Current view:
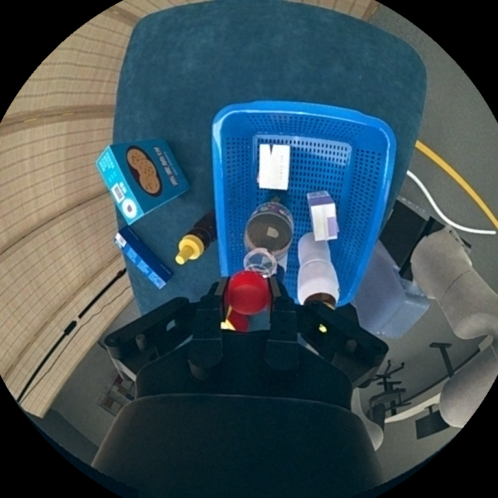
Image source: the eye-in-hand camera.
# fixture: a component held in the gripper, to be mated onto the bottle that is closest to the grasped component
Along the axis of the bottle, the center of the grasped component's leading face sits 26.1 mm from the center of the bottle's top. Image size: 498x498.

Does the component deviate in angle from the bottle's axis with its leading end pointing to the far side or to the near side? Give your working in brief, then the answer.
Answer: Leading end at (248,287)
10 mm back along its center line: (248,294)
If it were straight, that would be at (245,296)
The difference has a component of 1.8 px to the near side
At about 0.92 px/mm, that's 1.8 / 0.92 = 2.0 mm
Its rear end leans asin(2.0 / 10) = 12° that way, so its leading end points to the far side
So: far side
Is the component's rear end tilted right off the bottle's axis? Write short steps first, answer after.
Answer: Leading end at (248,287)
10 mm back along its center line: (248,294)
If it were straight, that would be at (245,296)
The difference has a component of 2.2 px right
At about 1.34 px/mm, that's 2.2 / 1.34 = 1.6 mm
Its rear end leans asin(1.6 / 10) = 9° that way, so its leading end points left
So: yes
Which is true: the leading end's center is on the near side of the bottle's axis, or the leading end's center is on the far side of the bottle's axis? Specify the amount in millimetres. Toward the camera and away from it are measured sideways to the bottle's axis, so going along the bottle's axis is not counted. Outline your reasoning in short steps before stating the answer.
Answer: Leading end at (248,287), bottle at (257,275)
Gap along the axis ≈ 26.1 mm
Pushed straight on, it lands at (254,268)
Its miss has a component of 6.1 px to the near side
Scale that way ≈ 0.86 px/mm
Offset = 6.1 / 0.86 = 7.1 mm
So: near side, 7.1 mm
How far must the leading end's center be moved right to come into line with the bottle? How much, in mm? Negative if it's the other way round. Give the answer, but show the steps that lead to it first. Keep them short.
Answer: Leading end at (248,287), bottle at (257,275)
Gap along the axis ≈ 26.1 mm
Pushed straight on, it lands at (254,268)
Its miss has a component of 4.4 px left
Scale that way ≈ 1.11 px/mm
Offset = 4.4 / 1.11 = 4.0 mm
So: +4.0
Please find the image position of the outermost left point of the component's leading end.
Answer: (229,283)
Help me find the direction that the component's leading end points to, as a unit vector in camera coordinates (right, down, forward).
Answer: [0.01, -0.37, 0.93]
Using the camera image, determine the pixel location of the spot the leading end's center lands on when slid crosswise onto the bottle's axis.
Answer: (251,294)
